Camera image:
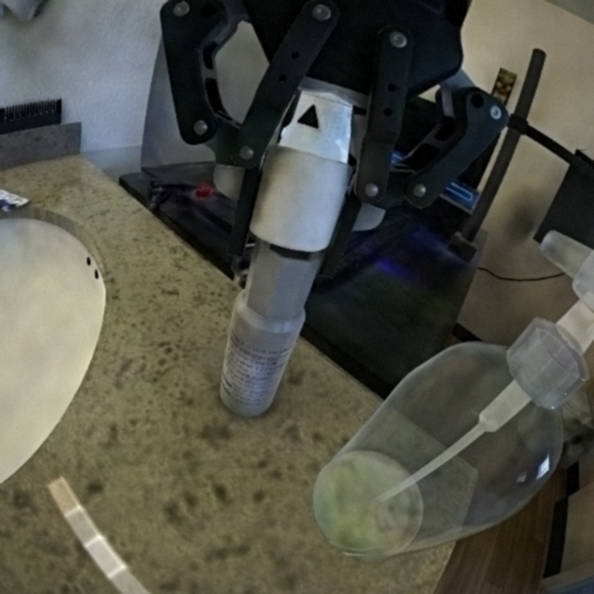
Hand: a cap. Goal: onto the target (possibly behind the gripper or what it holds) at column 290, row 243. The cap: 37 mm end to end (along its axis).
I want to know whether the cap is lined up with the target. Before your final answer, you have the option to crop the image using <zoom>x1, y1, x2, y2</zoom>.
<zoom>180, 120, 350, 290</zoom>
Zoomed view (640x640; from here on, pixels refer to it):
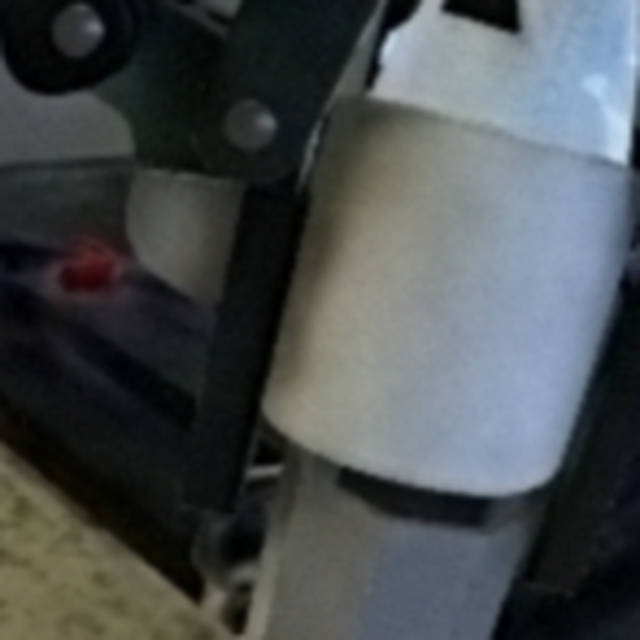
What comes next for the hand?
Tilt the cap's top 7° nearer to the camera, pivoting on its bottom. Shift the cap 2 mm to the right. Then slide it straight on.
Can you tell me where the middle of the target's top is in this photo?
(415, 464)
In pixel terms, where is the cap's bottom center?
(404, 437)
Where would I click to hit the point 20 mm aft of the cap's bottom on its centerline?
(449, 270)
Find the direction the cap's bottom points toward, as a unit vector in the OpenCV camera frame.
[-0.26, 0.84, 0.48]
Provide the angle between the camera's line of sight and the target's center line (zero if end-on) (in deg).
64°
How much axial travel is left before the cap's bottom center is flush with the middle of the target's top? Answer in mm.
3 mm
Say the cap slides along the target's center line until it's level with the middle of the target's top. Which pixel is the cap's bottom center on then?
(397, 458)
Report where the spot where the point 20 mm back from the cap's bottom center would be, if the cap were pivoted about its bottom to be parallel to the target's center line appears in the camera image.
(452, 276)
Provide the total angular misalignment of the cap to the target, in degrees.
7°
